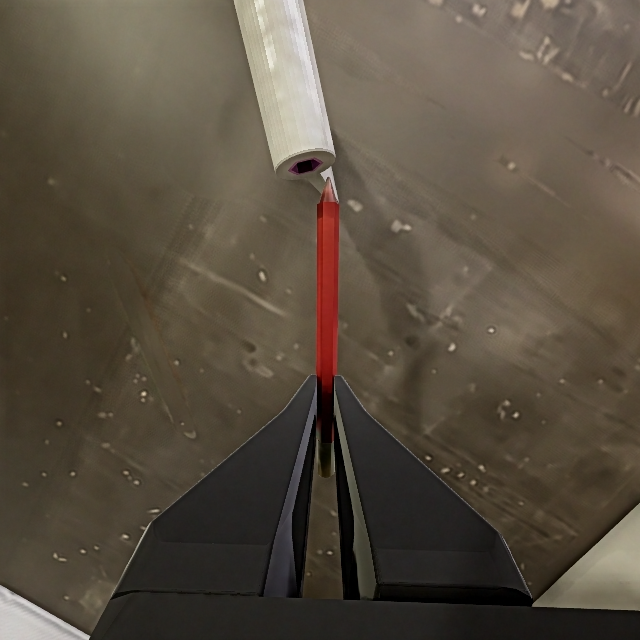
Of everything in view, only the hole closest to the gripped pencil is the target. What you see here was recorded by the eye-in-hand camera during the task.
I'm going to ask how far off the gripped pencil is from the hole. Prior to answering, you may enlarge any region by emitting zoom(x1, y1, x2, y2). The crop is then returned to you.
zoom(260, 160, 380, 280)
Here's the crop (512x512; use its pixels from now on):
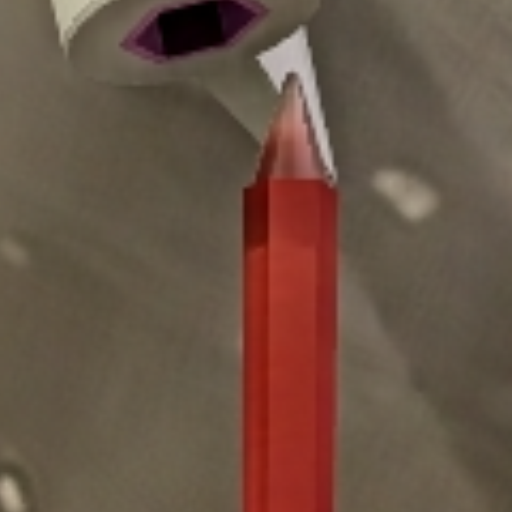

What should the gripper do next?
Tilt the gripped pencil's tail end 13° right and 2° away from the camera, pivoting on its leading end. Shift the gripped pencil 7.2 mm left and 7.1 mm toward the camera. Then guide it straight in.

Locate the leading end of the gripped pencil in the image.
(292, 69)

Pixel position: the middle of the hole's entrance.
(194, 28)

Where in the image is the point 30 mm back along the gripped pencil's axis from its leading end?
(289, 422)

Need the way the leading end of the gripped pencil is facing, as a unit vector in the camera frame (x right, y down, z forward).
[0.01, -0.99, -0.13]

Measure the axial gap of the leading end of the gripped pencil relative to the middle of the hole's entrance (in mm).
2.6 mm

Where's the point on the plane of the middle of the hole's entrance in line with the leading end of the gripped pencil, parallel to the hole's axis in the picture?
(285, 37)
